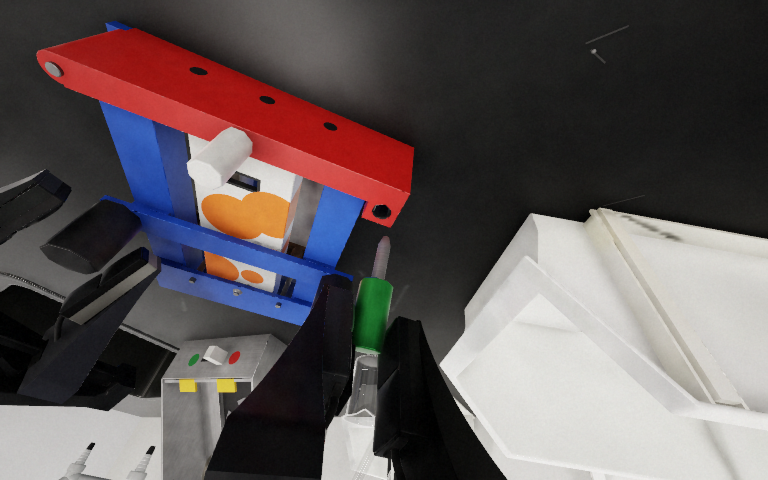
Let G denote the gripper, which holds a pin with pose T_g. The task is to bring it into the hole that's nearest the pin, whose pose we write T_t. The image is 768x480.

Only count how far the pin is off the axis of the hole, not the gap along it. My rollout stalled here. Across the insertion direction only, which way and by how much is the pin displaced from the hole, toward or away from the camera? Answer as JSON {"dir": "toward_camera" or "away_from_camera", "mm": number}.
{"dir": "away_from_camera", "mm": 8.0}

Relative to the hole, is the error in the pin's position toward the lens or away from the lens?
Away from the lens

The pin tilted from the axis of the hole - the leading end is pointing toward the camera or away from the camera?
toward

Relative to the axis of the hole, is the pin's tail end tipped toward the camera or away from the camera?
away
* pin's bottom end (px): (386, 237)
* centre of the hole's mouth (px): (381, 212)
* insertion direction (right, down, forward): [0.12, -0.72, 0.69]
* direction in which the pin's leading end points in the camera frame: [0.18, -0.86, 0.48]

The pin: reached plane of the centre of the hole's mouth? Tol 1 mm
no
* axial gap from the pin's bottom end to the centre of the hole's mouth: 8.4 mm
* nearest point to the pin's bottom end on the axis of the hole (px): (379, 223)
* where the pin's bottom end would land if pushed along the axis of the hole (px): (388, 225)
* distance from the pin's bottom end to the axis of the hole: 9.1 mm
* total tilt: 15°
